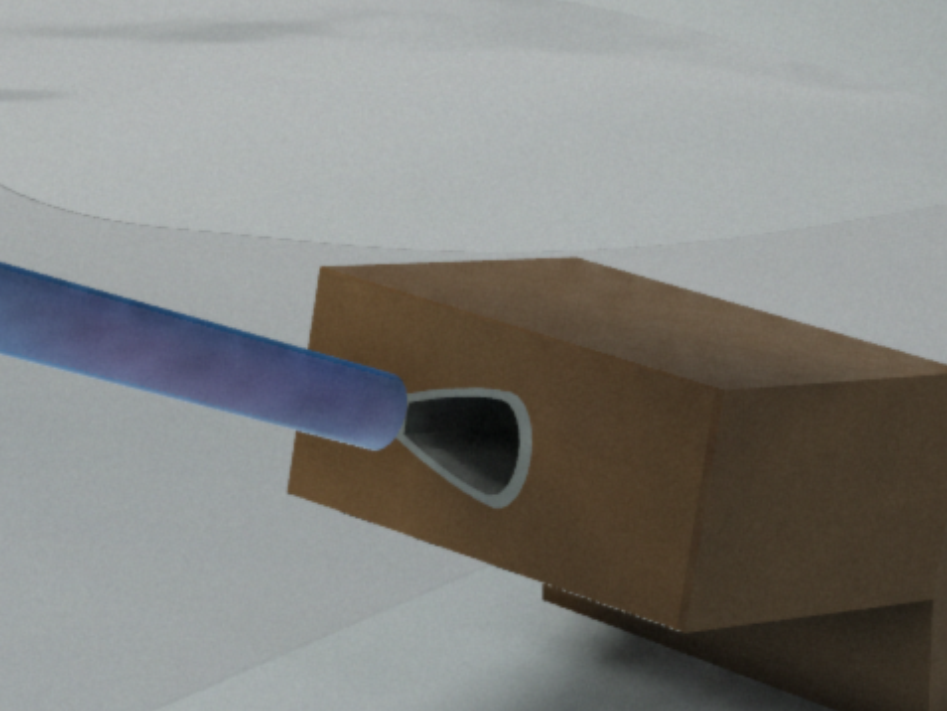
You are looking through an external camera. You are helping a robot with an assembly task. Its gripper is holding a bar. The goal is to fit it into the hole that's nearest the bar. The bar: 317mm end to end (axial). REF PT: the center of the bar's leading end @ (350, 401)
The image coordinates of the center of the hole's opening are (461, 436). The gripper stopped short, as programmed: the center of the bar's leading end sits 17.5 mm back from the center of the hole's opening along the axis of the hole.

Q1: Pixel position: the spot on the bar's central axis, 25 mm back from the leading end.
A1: (202, 361)
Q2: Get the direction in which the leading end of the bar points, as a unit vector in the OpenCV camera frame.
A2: [0.52, 0.15, 0.84]
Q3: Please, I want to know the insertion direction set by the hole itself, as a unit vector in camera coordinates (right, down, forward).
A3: [0.66, -0.05, 0.75]
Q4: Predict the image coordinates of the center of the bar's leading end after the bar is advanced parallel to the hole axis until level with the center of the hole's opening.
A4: (470, 393)
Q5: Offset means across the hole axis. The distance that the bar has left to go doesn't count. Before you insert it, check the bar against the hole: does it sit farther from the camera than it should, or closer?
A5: Closer
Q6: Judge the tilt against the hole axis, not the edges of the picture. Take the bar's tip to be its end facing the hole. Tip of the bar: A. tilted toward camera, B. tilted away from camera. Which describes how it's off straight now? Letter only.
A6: B
